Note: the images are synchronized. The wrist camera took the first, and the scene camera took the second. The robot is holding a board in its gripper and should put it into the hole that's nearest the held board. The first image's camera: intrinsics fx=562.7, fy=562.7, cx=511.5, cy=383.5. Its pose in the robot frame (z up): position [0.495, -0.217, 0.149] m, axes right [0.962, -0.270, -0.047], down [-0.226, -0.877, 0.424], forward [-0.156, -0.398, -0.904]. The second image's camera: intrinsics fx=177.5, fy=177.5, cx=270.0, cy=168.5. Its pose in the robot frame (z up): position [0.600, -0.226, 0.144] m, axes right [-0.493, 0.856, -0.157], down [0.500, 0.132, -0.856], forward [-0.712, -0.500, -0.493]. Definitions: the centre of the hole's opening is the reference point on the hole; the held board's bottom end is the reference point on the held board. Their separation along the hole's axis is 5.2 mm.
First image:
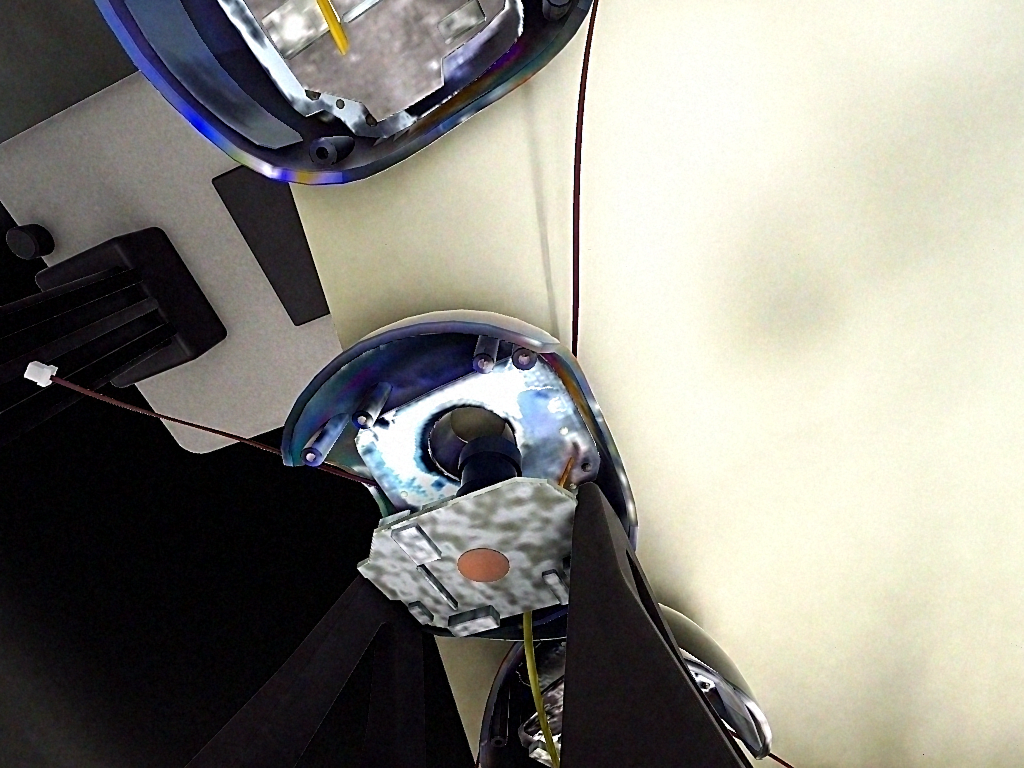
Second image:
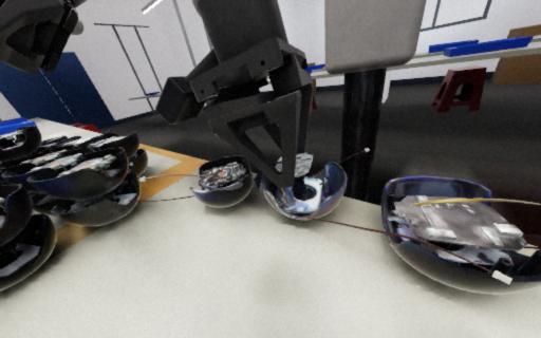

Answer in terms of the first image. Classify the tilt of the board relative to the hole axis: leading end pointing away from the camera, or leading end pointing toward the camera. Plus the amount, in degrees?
toward, 9°
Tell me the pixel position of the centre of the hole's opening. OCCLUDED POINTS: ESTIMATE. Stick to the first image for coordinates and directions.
[472, 446]
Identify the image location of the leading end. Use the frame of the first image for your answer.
[491, 458]
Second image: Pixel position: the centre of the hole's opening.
[303, 192]
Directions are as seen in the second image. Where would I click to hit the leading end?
[300, 191]
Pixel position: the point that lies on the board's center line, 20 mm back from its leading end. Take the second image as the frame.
[295, 175]
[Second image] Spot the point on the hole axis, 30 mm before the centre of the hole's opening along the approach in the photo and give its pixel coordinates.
[301, 169]
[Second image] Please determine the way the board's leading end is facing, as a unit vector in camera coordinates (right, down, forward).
[0.29, 0.87, 0.39]
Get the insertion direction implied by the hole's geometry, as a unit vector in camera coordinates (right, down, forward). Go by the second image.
[0.16, 0.86, 0.49]
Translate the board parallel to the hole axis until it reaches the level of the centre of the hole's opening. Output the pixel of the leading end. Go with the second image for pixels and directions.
[300, 195]
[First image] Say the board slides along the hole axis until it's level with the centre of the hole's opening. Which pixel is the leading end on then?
[492, 447]
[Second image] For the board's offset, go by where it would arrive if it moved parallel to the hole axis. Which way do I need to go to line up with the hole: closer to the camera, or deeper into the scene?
Deeper into the scene.
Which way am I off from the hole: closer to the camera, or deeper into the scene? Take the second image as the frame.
Closer to the camera.
